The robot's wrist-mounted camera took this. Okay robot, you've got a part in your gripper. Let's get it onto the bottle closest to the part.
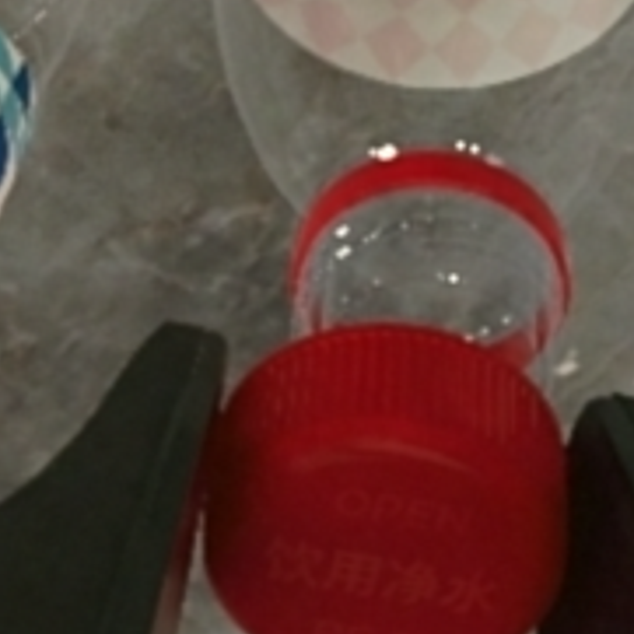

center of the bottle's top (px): (426, 374)
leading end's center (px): (389, 461)
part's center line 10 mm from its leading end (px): (384, 550)
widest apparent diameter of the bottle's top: 252 px
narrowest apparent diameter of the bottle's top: 186 px
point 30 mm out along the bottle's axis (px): (416, 629)
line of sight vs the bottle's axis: 42°
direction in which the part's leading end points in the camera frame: [0.02, -0.58, 0.82]
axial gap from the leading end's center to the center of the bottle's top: 0.019 m
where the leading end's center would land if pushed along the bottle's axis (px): (399, 310)
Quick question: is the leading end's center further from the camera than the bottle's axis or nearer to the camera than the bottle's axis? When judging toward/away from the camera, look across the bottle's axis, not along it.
nearer
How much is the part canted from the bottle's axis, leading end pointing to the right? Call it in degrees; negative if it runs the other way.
-1
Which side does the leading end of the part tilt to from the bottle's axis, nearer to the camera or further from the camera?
further
